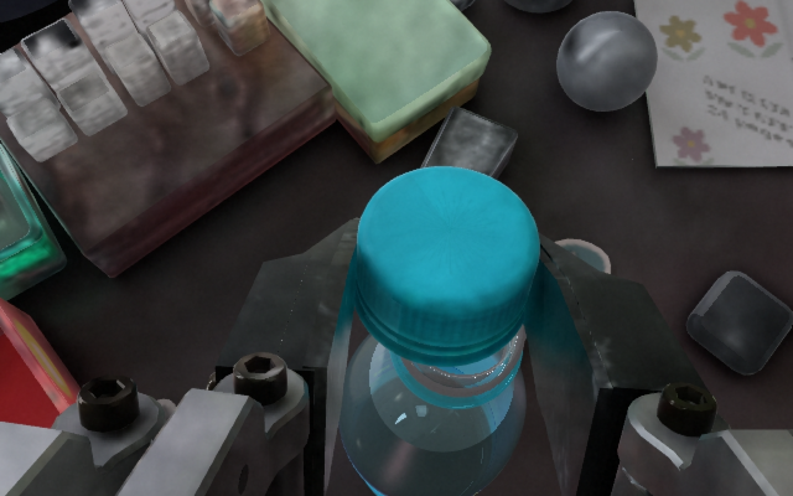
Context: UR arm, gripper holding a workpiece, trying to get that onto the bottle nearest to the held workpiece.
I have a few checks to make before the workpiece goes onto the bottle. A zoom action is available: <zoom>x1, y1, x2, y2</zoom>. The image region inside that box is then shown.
<zoom>260, 130, 600, 470</zoom>
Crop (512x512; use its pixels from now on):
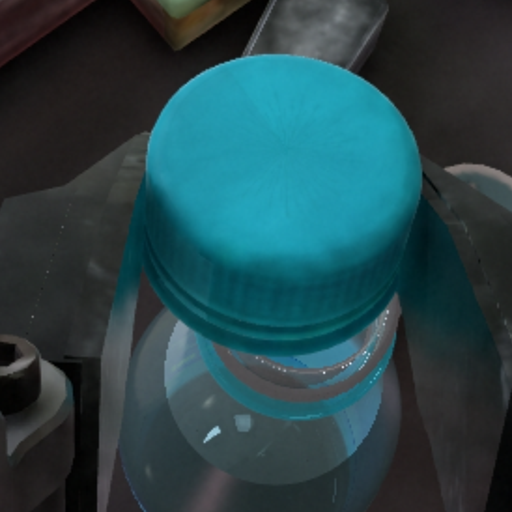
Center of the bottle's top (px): (305, 289)
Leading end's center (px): (271, 235)
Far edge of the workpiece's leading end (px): (305, 135)
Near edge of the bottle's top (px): (279, 378)
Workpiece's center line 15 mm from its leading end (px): (284, 163)
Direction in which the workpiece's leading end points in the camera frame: [-0.04, 0.57, 0.82]
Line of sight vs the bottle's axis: 16 degrees
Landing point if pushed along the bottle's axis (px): (264, 267)
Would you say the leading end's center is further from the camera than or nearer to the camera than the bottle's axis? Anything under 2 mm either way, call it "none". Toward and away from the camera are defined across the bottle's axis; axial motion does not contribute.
none
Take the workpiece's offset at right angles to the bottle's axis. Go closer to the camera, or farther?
Closer.
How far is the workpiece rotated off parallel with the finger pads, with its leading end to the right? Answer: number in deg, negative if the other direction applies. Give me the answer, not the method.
0
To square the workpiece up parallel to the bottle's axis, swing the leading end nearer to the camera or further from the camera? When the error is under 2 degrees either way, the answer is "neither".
Further
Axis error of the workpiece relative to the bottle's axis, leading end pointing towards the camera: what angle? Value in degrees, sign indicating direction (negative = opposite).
14
